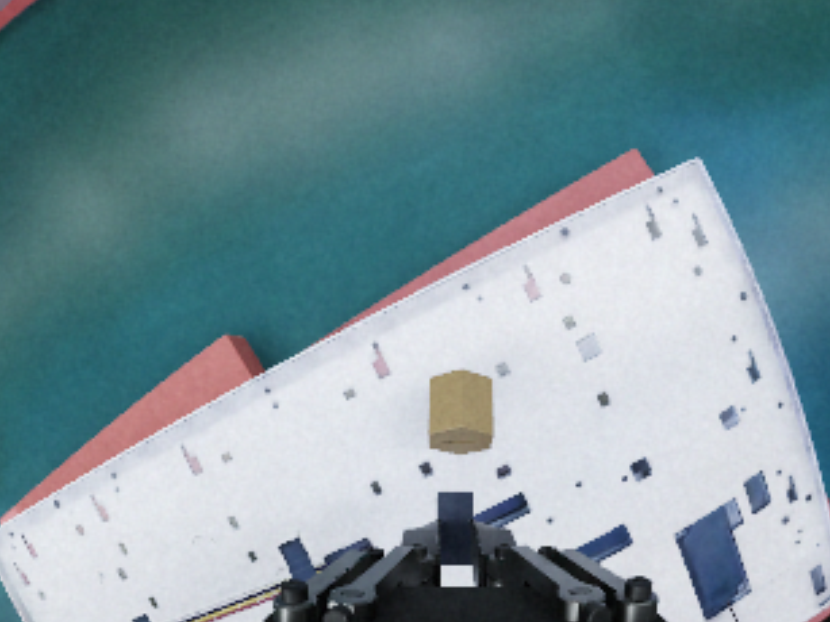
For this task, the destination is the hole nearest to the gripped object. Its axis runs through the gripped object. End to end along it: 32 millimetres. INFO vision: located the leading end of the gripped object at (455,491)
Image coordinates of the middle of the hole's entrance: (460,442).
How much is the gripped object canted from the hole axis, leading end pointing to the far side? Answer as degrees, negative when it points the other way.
-5
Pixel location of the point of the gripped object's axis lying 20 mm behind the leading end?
(454,538)
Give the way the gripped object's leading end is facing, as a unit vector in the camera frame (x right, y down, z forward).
[0.01, -0.89, 0.45]
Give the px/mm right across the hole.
2.2
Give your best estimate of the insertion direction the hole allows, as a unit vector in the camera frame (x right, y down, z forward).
[0.01, -0.85, 0.52]
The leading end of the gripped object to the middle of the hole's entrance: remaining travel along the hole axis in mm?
25.1 mm
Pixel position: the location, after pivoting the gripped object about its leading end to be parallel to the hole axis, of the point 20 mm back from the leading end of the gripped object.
(454,537)
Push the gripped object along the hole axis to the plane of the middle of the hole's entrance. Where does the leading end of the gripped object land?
(455,437)
